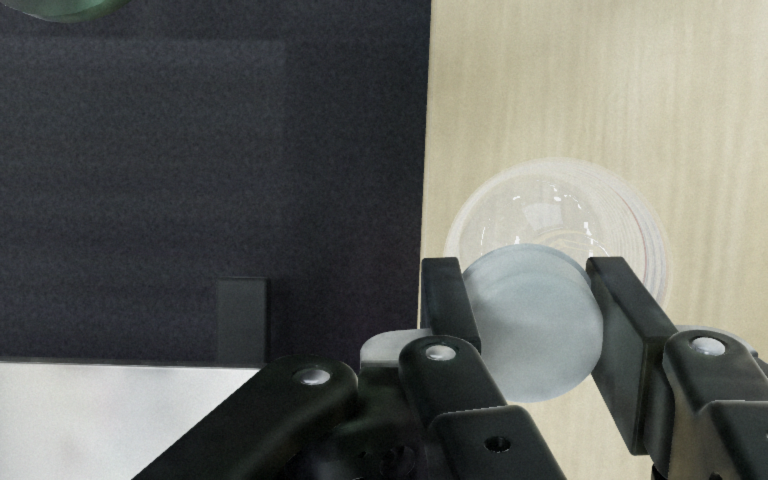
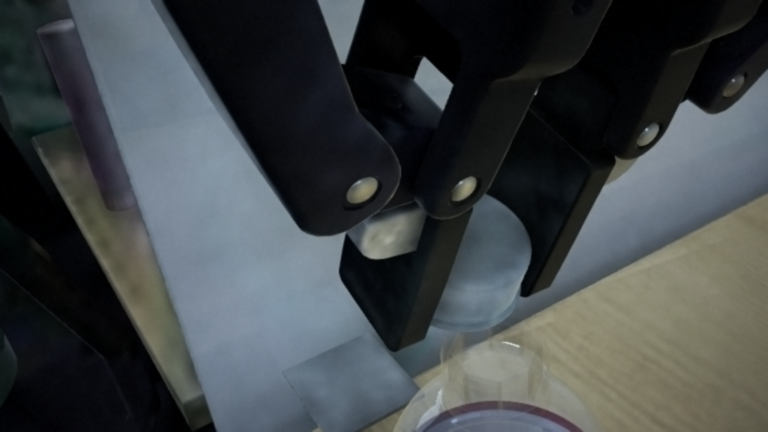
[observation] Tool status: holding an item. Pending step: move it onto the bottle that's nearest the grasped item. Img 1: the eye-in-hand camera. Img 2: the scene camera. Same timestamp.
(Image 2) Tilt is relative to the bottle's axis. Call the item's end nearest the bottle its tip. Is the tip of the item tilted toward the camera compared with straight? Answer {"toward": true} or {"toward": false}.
{"toward": false}

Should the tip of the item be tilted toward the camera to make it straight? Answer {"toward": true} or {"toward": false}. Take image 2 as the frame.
{"toward": true}

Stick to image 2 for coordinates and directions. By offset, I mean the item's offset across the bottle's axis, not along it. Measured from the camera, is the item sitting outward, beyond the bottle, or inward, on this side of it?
Inward

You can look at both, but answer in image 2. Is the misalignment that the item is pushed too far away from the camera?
No
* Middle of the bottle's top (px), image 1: (571, 288)
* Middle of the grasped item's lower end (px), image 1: (521, 312)
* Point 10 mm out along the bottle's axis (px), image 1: (575, 293)
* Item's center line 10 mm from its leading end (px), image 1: (530, 336)
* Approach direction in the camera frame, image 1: [0.12, -0.04, 0.99]
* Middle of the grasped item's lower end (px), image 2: (448, 273)
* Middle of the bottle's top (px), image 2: (494, 350)
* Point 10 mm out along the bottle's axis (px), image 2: (493, 318)
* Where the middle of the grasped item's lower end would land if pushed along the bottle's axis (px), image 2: (457, 379)
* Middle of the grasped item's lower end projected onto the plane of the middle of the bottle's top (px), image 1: (516, 295)
